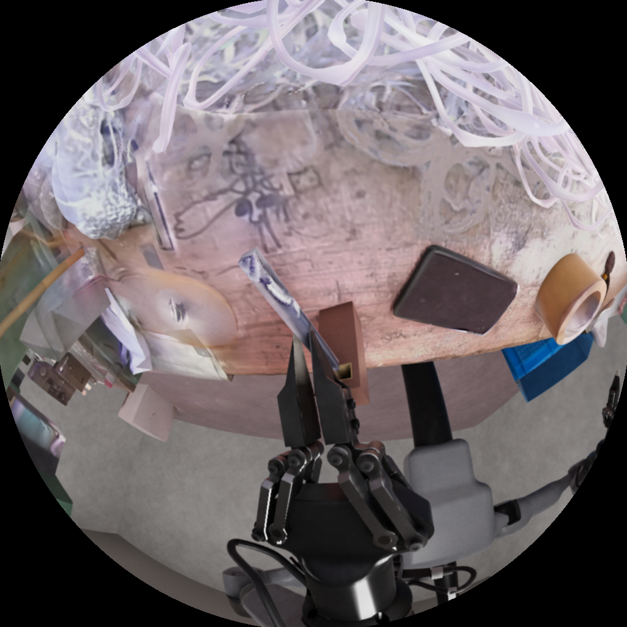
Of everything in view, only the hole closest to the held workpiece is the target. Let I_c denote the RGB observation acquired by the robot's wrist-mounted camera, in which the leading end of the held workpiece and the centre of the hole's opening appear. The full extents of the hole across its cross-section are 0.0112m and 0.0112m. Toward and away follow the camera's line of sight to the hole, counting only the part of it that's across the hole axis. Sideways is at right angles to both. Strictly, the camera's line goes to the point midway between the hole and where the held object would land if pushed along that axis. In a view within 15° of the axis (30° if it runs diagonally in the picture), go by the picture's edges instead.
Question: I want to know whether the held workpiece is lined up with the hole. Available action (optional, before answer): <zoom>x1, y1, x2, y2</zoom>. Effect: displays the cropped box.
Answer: <zoom>300, 330, 400, 430</zoom>
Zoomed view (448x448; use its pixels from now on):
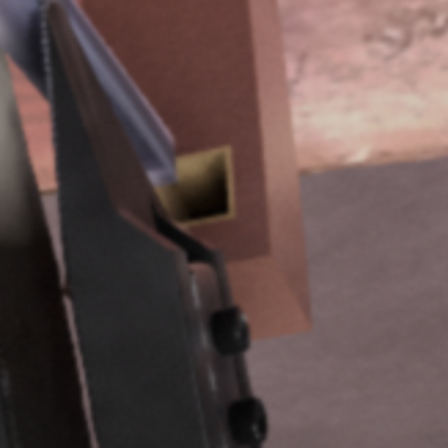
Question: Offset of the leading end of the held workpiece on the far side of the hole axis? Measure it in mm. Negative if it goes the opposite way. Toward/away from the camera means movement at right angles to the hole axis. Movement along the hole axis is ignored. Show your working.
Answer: Leading end at (151,166), hole at (192,188)
Gap along the axis ≈ 4.4 mm
Pushed straight in, it lands at (160,180)
Its miss has a component of 23.7 px away from the camera
Scale that way ≈ 5.15 px/mm
Offset = 23.7 / 5.15 = 4.6 mm
=> +4.6
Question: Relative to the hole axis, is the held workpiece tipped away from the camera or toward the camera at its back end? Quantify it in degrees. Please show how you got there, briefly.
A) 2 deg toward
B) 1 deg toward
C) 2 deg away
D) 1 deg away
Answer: Leading end at (151,166)
30 mm back along its center line: (65,58)
If it were straight, that would be at (73,48)
The difference has a component of 4.6 px toward the camera
At about 5.27 px/mm, that's 4.6 / 5.27 = 0.9 mm
Its back end leans asin(0.9 / 30) = 2° that way, so its leading end points away from the camera
=> A
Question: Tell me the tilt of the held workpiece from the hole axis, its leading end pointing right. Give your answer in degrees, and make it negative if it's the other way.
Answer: +3
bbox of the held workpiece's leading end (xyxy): [125, 138, 177, 195]
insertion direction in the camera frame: [0.41, 0.69, 0.60]
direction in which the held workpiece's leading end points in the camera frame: [0.44, 0.64, 0.63]
